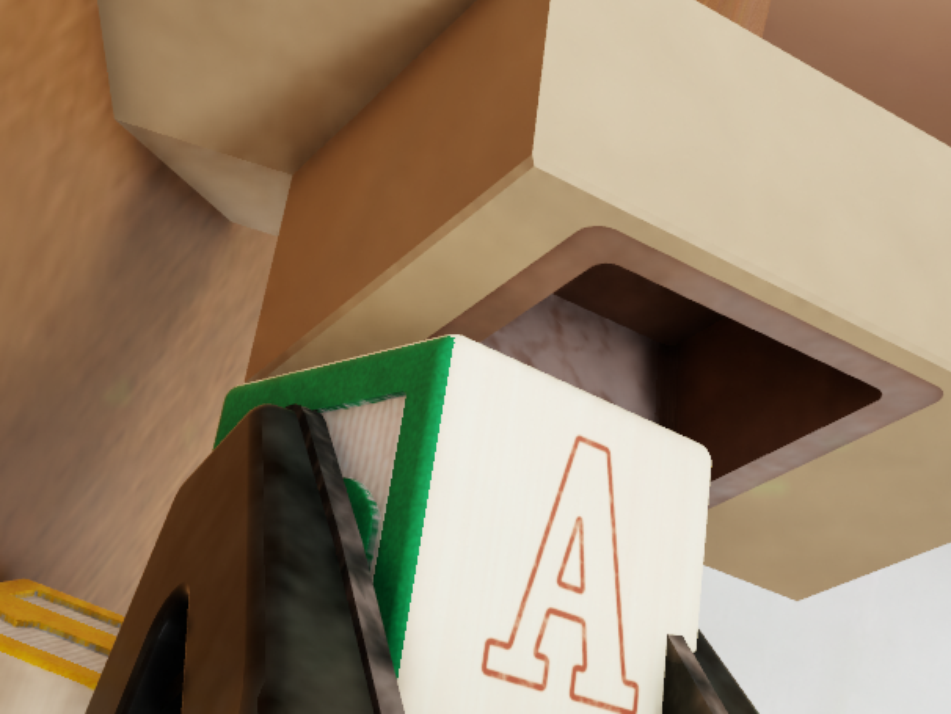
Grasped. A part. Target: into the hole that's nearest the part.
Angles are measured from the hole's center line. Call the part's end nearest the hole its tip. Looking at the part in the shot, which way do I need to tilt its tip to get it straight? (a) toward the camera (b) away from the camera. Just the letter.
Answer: b
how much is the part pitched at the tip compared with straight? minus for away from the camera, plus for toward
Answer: +10°
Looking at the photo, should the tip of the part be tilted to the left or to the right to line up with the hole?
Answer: To the left.
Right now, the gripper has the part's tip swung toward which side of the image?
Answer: Right
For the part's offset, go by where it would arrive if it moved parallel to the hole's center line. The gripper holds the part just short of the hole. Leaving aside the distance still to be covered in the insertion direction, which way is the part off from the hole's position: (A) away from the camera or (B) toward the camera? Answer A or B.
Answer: B
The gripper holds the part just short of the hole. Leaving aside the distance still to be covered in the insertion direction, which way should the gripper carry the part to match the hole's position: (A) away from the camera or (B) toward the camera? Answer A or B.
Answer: A
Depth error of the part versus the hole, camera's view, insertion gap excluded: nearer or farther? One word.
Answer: nearer
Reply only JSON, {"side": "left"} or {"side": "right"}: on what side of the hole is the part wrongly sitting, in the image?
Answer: {"side": "left"}
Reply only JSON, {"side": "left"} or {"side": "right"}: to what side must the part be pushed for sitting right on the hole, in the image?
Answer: {"side": "right"}
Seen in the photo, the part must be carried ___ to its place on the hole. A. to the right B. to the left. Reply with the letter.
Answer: A
